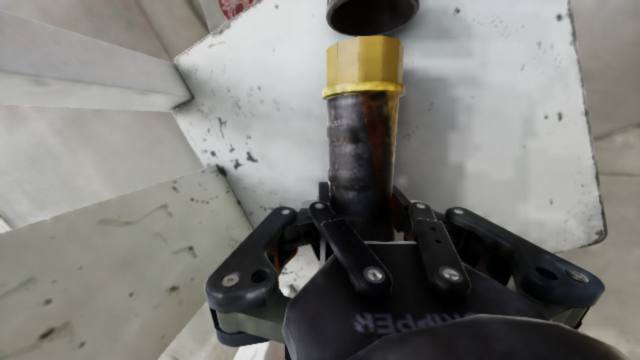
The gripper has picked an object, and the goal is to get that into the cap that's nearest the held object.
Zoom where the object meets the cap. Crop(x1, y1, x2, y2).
crop(210, 0, 570, 360)
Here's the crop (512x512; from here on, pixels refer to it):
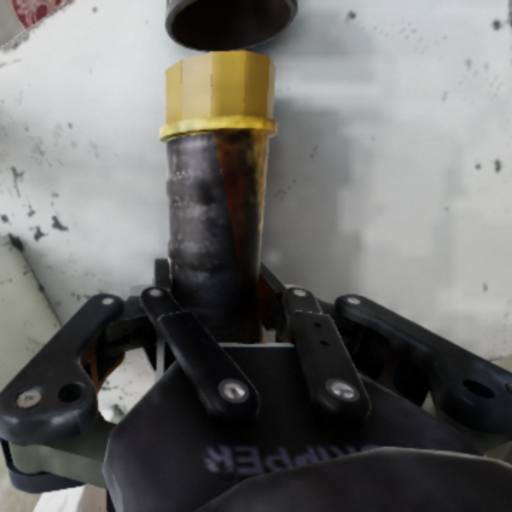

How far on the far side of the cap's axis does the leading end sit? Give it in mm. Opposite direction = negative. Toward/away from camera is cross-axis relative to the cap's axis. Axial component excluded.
-0.9

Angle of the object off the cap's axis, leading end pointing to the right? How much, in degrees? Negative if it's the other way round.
-1
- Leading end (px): [217, 73]
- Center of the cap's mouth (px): [228, 26]
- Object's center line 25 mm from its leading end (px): [216, 136]
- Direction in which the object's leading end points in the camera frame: [-0.03, -0.97, -0.23]
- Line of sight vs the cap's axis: 67 deg
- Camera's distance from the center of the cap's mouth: 16.0 cm
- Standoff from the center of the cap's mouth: 17.6 mm
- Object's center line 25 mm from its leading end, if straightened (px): [215, 136]
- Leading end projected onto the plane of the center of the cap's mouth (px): [219, 25]
